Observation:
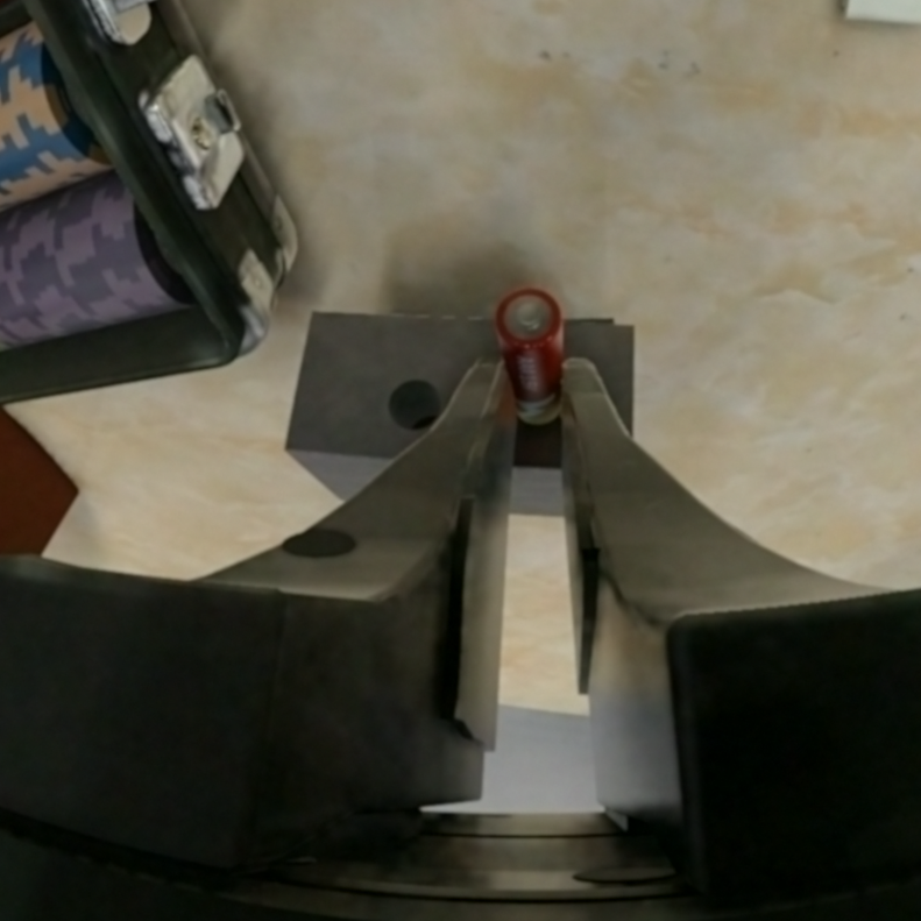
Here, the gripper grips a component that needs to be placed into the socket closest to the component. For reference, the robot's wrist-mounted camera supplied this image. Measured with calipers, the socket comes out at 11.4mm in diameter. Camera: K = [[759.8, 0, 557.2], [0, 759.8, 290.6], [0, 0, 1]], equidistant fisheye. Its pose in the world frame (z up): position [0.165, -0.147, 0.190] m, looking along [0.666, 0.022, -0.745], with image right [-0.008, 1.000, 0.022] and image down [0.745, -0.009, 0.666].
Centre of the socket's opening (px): (588, 413)
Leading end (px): (538, 401)
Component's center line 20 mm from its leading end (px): (534, 368)
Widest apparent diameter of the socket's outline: 55 px
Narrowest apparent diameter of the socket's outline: 51 px
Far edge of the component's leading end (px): (537, 377)
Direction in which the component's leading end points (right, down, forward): [0.01, 0.43, 0.90]
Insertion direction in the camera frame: [0.02, 0.49, 0.87]
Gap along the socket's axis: 3.0 mm
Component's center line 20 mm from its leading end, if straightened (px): (533, 361)
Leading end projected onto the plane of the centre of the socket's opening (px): (538, 406)

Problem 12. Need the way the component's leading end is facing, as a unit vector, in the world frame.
[0.92, 0.03, -0.39]

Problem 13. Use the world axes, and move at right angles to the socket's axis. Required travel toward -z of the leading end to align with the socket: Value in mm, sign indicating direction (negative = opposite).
-1.9

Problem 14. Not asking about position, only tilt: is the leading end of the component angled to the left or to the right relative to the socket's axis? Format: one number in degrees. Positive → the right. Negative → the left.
0

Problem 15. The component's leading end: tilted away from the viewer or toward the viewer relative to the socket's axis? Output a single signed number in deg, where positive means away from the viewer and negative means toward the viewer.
4

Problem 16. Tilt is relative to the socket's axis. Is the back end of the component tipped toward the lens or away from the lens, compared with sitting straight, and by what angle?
Toward the lens, 4°

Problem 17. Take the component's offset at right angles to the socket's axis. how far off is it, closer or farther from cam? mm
farther, 1.9 mm
